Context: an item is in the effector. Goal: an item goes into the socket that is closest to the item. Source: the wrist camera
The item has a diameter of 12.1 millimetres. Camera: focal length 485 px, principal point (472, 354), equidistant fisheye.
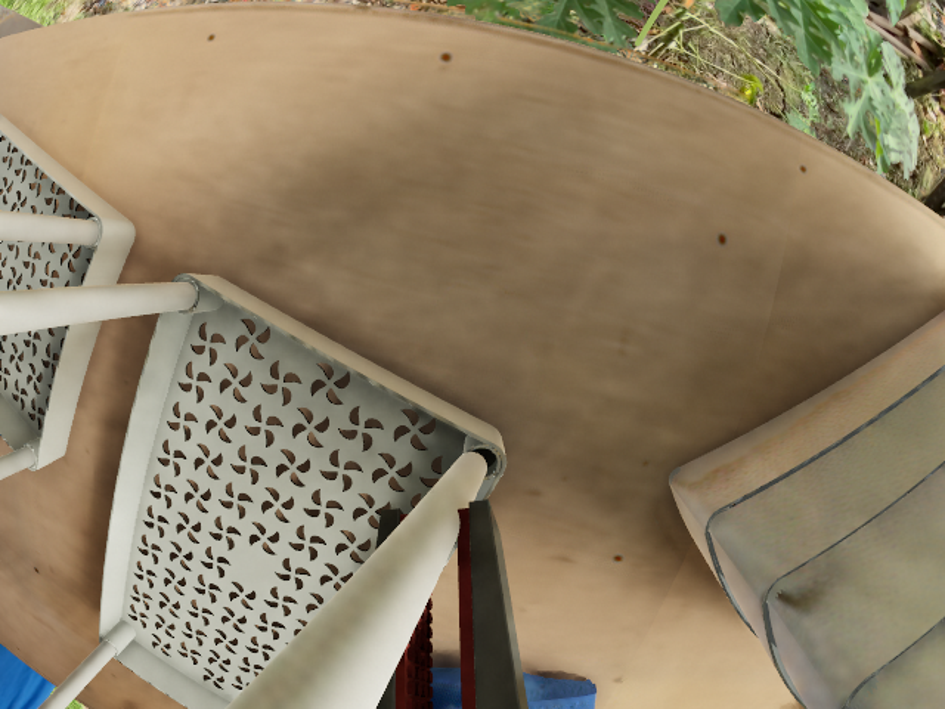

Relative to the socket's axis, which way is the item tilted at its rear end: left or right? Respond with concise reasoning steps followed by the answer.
Leading end at (471, 467)
50 mm back along its center line: (451, 498)
If it were straight, that would be at (466, 529)
The difference has a component of 16.1 px left
At about 3.48 px/mm, that's 16.1 / 3.48 = 4.6 mm
Its rear end leans asin(4.6 / 50) = 5° that way, so its leading end points right
So: left

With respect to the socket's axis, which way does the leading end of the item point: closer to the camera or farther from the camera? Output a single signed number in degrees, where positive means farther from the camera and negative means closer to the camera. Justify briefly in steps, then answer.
Leading end at (471, 467)
50 mm back along its center line: (451, 498)
If it were straight, that would be at (466, 529)
The difference has a component of 29.1 px closer to the camera
At about 3.04 px/mm, that's 29.1 / 3.04 = 9.6 mm
Its rear end leans asin(9.6 / 50) = 11° that way, so its leading end points farther from the camera
So: 11

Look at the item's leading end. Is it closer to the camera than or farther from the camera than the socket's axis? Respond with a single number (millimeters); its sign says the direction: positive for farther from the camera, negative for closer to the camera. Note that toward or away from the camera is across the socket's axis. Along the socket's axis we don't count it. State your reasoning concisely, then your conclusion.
Leading end at (471, 467), socket at (481, 462)
Gap along the axis ≈ 9.6 mm
Pushed straight in, it lands at (472, 458)
Its miss has a component of 3.8 px closer to the camera
Scale that way ≈ 2.29 px/mm
Offset = 3.8 / 2.29 = 1.7 mm
So: -1.7

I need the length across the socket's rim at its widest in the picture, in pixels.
31

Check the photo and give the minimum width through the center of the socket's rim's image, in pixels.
28

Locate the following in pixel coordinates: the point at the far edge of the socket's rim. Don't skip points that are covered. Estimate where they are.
(480, 476)

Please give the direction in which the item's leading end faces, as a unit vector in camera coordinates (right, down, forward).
[0.11, 0.05, 0.99]

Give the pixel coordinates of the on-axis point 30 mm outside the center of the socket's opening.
(480, 493)

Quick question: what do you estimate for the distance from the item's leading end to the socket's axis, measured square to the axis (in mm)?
4.3
